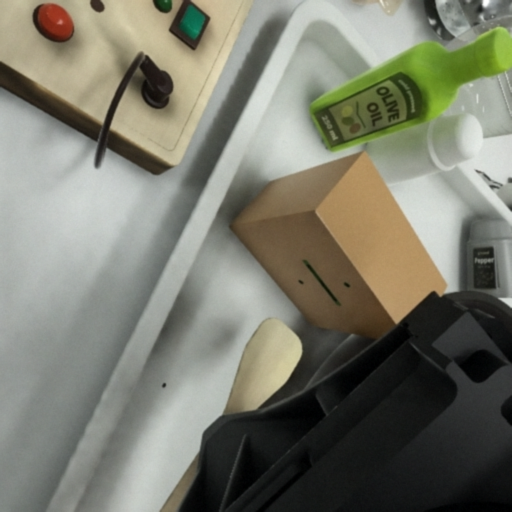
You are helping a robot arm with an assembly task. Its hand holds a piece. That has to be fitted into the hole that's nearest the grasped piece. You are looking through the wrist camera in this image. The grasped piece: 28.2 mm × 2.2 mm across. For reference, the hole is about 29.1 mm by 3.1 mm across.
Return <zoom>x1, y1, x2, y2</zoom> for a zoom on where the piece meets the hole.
<zoom>190, 240, 420, 470</zoom>
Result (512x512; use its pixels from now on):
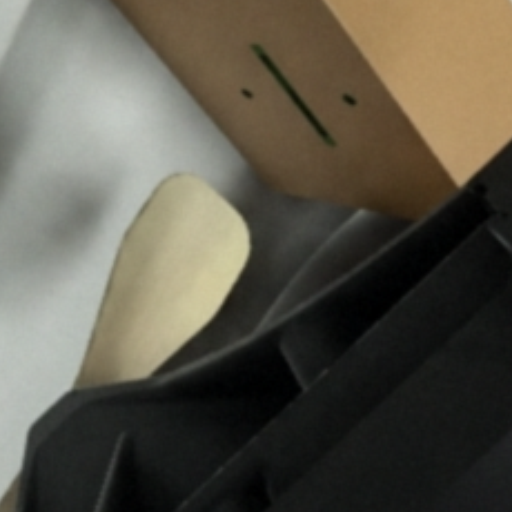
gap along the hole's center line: 31.1 mm
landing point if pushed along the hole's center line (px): (290, 99)
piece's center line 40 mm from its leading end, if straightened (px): (114, 339)

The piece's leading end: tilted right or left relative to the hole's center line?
left

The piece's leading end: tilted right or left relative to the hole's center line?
left

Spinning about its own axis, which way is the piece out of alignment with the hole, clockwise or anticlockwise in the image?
It's out anticlockwise.

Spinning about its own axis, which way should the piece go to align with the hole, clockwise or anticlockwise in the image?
It should go clockwise.

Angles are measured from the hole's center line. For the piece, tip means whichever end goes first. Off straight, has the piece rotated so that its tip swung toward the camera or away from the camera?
Away from the camera

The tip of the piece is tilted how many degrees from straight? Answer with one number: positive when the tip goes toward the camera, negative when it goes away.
-6°

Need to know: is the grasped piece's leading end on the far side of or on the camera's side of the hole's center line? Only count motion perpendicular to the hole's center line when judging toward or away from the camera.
far side
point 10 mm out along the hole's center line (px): (272, 126)
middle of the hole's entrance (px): (294, 96)
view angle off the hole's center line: 64°
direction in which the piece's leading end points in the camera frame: [0.54, -0.69, 0.49]
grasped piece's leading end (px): (219, 196)
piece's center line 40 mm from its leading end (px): (125, 344)
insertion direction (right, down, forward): [0.60, -0.70, 0.39]
